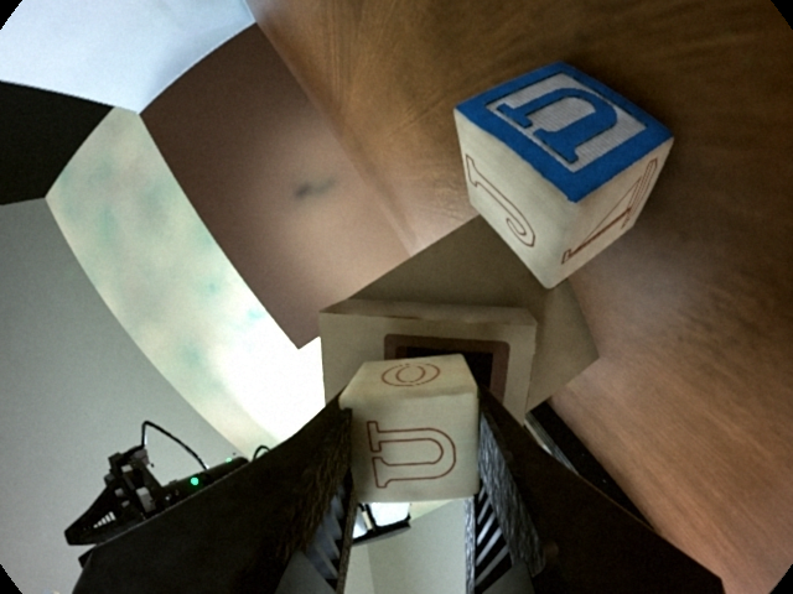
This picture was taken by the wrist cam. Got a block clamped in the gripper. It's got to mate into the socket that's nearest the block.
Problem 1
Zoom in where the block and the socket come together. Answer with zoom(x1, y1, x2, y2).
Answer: zoom(300, 260, 590, 550)
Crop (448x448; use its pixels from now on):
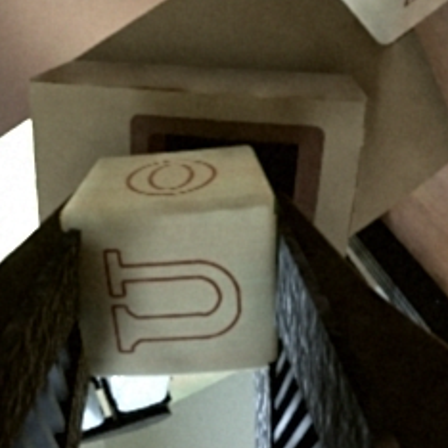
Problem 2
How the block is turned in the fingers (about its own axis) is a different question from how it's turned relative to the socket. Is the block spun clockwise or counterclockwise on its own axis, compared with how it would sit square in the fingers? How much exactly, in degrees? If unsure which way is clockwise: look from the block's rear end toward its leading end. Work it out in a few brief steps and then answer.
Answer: Across its leading end, its midline runs from (106, 228) to (257, 216)
Square in the fingers, that would run from (105, 219) to (257, 226)
So it's rolled about 8° counterclockwise
Answer: Counterclockwise, 8°
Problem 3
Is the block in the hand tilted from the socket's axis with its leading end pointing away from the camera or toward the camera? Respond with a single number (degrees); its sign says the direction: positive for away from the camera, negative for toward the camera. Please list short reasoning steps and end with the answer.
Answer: If it were straight, the block would be seen about 30° from end-on
It's seen about 22° from end-on
Its rear end leans 30 - 22 = 8° toward the camera, so its leading end points away from the camera
Answer: 8
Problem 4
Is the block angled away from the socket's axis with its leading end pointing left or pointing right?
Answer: Left
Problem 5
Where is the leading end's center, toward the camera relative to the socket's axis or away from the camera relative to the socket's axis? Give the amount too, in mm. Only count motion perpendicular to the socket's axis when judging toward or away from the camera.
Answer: Away, 2.0 mm
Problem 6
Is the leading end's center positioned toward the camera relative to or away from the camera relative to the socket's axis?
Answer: Away
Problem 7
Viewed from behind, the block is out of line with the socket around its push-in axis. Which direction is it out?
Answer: Counterclockwise
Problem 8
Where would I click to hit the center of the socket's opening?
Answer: (221, 210)
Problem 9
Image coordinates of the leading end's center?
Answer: (181, 223)
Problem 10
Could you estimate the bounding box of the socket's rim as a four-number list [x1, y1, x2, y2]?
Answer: [146, 132, 304, 279]
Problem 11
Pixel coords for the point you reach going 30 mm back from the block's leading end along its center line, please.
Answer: (175, 300)
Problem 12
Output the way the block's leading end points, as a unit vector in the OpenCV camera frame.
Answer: [0.09, -0.06, 0.99]
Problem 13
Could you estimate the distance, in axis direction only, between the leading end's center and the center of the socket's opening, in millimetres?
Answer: 7.2 mm
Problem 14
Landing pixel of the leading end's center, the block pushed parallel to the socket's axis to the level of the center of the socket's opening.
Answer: (187, 208)
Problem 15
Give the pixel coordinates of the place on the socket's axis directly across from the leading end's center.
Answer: (216, 226)
